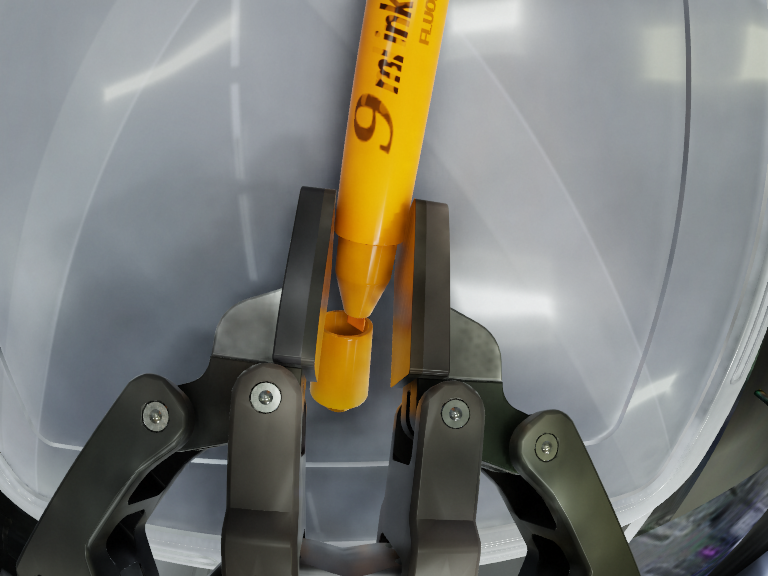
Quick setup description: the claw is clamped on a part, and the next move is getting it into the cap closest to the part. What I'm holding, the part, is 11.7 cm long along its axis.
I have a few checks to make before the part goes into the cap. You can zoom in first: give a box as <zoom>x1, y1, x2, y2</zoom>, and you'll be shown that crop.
<zoom>230, 210, 450, 430</zoom>
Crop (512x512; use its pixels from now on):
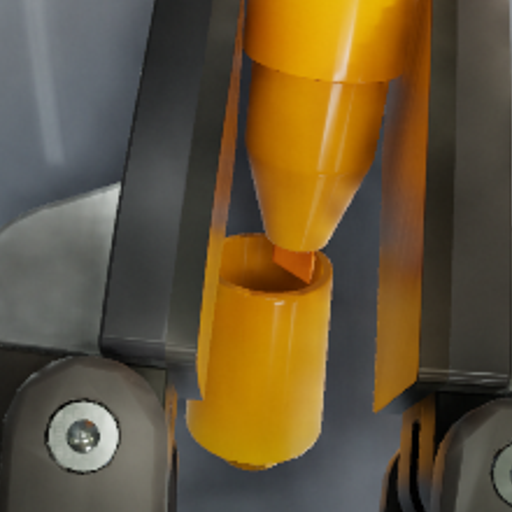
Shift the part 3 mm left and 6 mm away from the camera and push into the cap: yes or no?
Yes. It's already straight, so go ahead.
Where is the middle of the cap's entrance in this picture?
[267, 263]
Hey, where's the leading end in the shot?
[295, 277]
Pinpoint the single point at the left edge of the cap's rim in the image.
[211, 257]
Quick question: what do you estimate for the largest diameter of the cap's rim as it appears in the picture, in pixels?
112
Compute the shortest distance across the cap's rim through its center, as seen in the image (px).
55
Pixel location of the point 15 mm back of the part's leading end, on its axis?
[313, 156]
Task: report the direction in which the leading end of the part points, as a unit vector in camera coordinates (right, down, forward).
[-0.16, 0.90, 0.40]
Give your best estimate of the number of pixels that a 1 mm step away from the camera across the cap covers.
4.1
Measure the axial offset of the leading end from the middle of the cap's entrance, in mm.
2
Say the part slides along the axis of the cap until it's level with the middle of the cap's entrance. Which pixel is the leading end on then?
[294, 293]
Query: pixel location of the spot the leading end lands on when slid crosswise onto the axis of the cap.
[269, 247]
